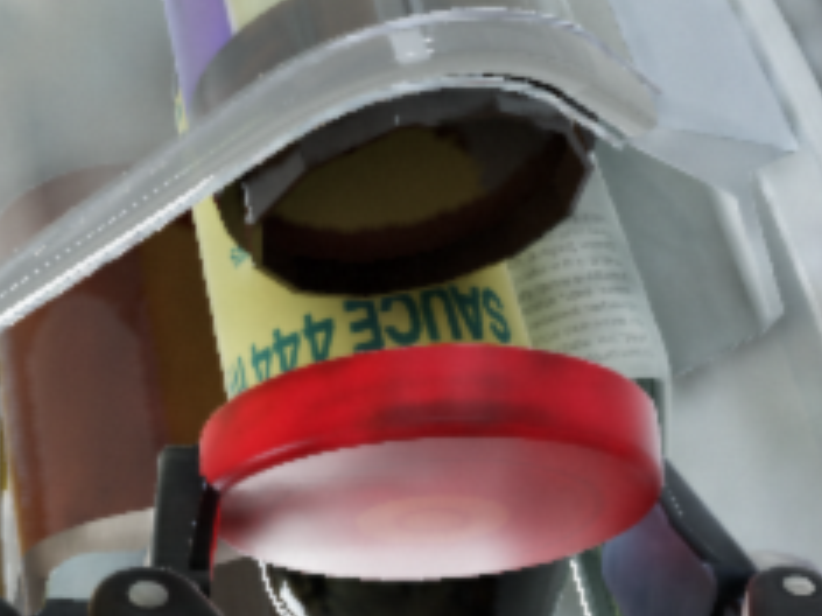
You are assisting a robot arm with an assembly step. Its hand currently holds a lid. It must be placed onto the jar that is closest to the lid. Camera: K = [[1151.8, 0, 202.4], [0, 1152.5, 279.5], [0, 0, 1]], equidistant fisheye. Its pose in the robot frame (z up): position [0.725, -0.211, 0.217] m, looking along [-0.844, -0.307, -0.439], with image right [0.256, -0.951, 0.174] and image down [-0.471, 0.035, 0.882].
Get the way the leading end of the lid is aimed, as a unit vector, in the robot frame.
[-0.01, -0.22, -0.98]
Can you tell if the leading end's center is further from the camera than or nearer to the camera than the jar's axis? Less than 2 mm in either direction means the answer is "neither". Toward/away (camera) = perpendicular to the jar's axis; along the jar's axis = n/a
Nearer
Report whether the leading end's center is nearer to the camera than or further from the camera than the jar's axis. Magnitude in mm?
Nearer, 9.6 mm
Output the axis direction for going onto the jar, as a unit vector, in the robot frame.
[0.00, 0.00, -1.00]
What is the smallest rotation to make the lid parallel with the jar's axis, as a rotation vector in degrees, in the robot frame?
[13, 0, 0]
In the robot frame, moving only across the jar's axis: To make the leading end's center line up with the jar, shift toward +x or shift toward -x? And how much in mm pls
-x, 3.8 mm
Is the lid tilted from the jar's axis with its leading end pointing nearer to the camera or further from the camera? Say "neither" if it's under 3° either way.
Further
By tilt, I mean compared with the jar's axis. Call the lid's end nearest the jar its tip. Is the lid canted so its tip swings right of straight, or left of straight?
Right
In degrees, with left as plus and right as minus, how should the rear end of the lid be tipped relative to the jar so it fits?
-10°
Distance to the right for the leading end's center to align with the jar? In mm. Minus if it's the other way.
8.4
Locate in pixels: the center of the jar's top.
[424, 218]
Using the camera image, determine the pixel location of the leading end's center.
[429, 446]
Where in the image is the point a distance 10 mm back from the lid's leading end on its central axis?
[432, 514]
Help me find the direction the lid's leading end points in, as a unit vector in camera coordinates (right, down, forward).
[0.03, -0.86, 0.50]
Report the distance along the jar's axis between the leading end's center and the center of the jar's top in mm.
38.9 mm
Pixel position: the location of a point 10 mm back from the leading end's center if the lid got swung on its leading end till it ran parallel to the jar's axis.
[446, 513]
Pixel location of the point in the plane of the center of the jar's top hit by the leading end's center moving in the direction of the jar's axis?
[365, 207]
